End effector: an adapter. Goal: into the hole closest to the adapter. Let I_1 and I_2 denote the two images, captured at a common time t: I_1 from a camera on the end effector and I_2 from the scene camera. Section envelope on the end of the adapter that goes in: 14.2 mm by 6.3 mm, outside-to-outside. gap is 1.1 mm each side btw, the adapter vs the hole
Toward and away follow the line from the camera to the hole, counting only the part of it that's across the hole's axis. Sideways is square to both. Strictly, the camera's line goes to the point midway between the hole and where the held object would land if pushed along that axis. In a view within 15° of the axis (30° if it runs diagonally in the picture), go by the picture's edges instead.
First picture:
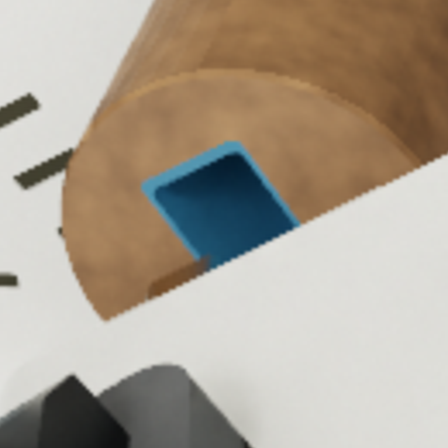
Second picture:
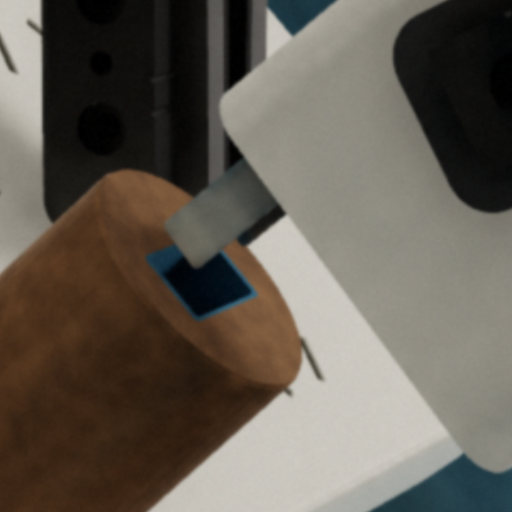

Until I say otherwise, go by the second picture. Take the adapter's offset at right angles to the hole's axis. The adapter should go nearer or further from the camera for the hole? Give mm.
Further, 2.7 mm.
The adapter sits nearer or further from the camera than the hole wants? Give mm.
Nearer, 2.7 mm.
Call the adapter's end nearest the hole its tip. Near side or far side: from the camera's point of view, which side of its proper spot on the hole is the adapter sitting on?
Near side
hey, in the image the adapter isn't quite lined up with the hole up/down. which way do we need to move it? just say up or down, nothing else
down
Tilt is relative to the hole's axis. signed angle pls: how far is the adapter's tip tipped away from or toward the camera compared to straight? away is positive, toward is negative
+3.4°
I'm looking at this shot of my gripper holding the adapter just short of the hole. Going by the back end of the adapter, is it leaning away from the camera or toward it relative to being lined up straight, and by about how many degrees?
Toward the camera, 3.4°
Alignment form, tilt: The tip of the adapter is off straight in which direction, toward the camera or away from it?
The tip is off straight by 3.4° away from the camera.
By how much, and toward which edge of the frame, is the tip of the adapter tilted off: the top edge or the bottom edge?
3.0° toward the top edge
